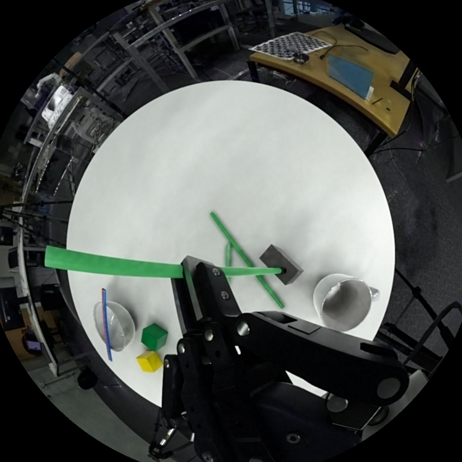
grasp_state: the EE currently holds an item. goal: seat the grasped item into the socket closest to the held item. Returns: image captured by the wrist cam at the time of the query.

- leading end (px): (279, 270)
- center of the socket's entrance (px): (282, 270)
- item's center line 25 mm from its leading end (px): (273, 271)
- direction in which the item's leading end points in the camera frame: [0.55, 0.20, 0.81]
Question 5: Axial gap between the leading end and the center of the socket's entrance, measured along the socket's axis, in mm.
Unclear from this far: about 0 to 8 mm. A closer look would settle it.
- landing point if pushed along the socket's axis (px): (279, 270)
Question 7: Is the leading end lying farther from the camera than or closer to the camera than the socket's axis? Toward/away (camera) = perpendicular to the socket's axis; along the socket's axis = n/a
farther
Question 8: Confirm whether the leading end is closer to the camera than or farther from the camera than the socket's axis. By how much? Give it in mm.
4.1 mm farther
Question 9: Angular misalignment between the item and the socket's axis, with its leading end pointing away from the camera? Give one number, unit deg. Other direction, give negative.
-1
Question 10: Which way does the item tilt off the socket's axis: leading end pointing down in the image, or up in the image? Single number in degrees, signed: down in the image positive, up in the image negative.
-1
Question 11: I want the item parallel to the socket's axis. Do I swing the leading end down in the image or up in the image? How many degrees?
1 degree down
